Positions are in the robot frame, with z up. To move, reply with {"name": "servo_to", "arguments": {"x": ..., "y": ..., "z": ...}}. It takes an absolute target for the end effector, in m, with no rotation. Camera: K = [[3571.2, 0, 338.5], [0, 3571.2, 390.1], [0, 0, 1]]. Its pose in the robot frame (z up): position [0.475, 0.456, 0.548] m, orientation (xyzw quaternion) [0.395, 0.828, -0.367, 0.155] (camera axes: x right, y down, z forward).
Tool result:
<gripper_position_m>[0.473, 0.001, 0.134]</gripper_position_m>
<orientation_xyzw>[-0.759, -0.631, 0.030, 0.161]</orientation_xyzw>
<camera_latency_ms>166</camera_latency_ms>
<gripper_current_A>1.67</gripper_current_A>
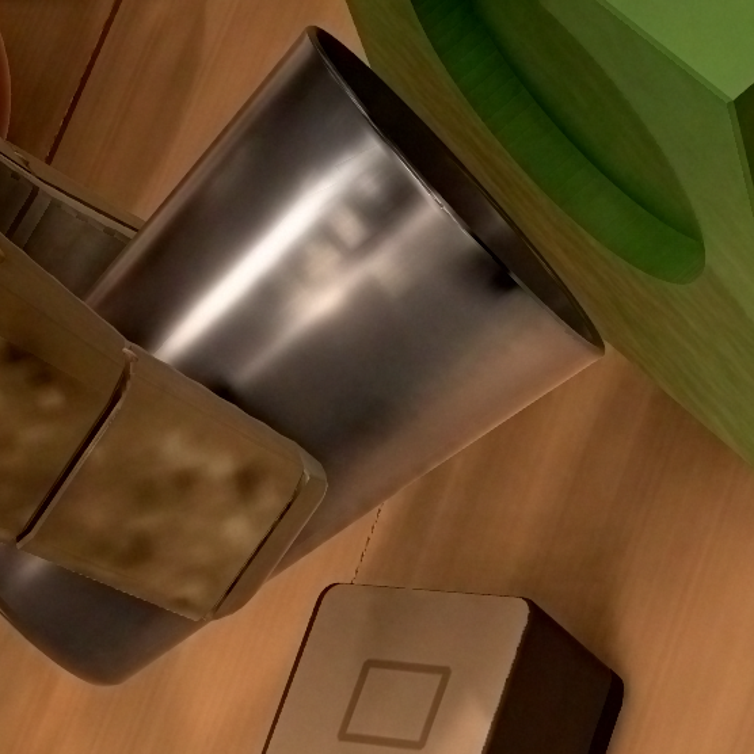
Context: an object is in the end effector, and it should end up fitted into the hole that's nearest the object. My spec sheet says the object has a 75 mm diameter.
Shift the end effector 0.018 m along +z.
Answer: {"name": "servo_to", "arguments": {"x": 0.473, "y": 0.001, "z": 0.152}}
